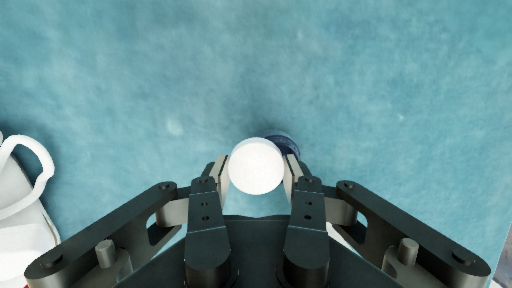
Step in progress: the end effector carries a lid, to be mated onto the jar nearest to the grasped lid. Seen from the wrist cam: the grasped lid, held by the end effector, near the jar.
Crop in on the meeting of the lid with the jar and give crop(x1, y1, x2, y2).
crop(190, 60, 350, 220)
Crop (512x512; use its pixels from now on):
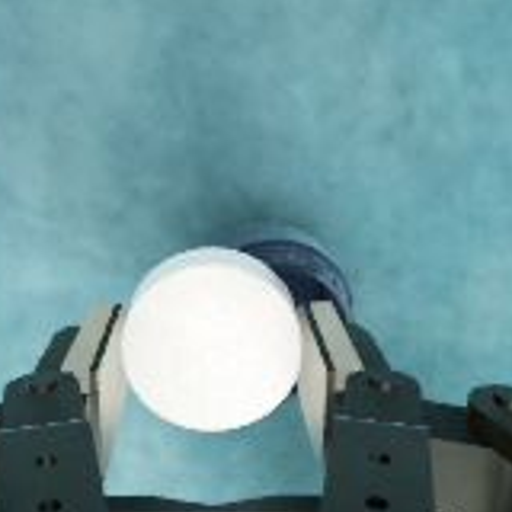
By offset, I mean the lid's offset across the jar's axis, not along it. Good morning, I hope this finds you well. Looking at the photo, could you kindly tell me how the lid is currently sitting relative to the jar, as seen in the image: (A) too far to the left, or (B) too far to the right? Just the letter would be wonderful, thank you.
A
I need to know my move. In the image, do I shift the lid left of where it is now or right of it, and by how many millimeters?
Right of it, 15 mm
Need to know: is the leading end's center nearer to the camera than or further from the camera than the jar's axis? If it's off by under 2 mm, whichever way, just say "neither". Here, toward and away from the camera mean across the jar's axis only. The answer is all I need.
Nearer
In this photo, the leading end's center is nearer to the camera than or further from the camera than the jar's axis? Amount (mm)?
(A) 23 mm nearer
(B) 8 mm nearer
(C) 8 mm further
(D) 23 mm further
B
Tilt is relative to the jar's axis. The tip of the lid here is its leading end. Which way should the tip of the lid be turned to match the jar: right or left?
Left
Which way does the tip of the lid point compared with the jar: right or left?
Right
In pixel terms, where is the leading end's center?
(212, 329)
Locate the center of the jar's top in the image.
(281, 335)
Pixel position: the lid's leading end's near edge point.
(186, 251)
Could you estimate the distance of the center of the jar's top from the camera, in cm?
17.1 cm
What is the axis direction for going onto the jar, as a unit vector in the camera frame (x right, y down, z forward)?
[-0.07, -0.29, 0.95]
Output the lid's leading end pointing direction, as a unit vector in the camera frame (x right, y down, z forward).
[0.00, -0.31, 0.95]
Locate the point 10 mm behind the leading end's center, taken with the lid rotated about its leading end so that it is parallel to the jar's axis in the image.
(215, 346)
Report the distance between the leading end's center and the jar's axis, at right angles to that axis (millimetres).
17 mm
